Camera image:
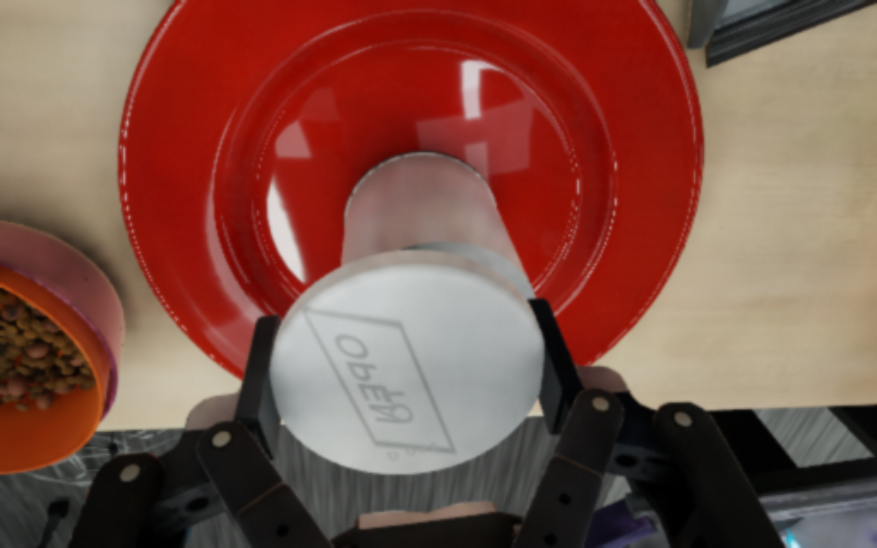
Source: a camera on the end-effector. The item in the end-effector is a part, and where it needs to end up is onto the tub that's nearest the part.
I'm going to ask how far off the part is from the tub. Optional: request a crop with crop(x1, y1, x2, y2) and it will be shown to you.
crop(90, 70, 560, 540)
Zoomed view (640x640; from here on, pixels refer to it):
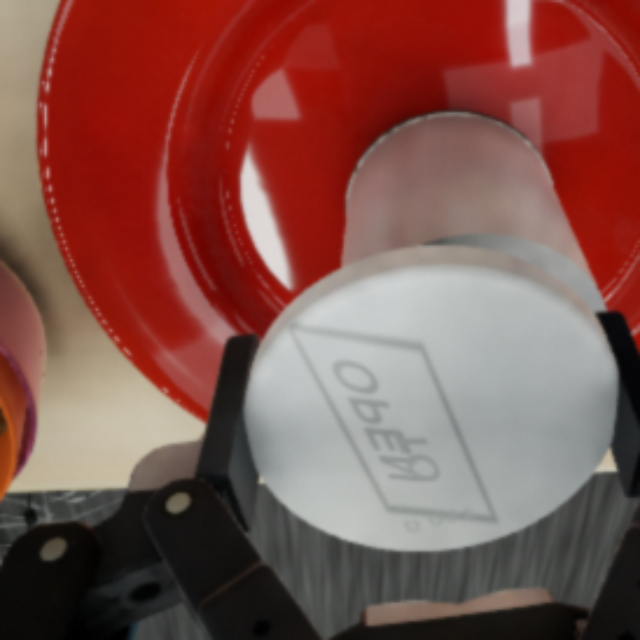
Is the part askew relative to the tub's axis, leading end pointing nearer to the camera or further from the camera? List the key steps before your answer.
If it were straight, the part would be seen about 43° from end-on
It's seen about 41° from end-on
Its tail end leans 43 - 41 = 2° nearer to the camera, so its leading end points further from the camera
Answer: Further
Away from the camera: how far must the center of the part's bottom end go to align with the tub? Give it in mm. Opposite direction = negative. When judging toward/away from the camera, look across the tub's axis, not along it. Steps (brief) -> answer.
Leading end at (436, 402), tub at (473, 354)
Gap along the axis ≈ 29.1 mm
Pushed straight on, it lands at (428, 323)
Its miss has a component of 36.5 px nearer to the camera
Scale that way ≈ 3.04 px/mm
Offset = 36.5 / 3.04 = 12.0 mm
Answer: 12.0
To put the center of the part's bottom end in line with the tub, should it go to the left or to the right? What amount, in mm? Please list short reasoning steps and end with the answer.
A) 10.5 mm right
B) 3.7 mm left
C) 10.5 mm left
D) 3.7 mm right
Leading end at (436, 402), tub at (473, 354)
Gap along the axis ≈ 29.1 mm
Pushed straight on, it lands at (428, 323)
Its miss has a component of 40.4 px to the left
Scale that way ≈ 3.86 px/mm
Offset = 40.4 / 3.86 = 10.5 mm
Answer: A
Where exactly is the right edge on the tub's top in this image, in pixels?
(612, 335)
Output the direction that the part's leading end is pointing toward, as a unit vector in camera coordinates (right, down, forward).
[-0.12, -0.52, 0.85]
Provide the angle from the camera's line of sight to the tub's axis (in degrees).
40°
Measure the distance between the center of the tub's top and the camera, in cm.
18.9 cm
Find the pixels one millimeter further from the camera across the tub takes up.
2.9
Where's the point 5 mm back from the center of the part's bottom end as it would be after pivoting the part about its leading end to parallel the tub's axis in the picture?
(437, 418)
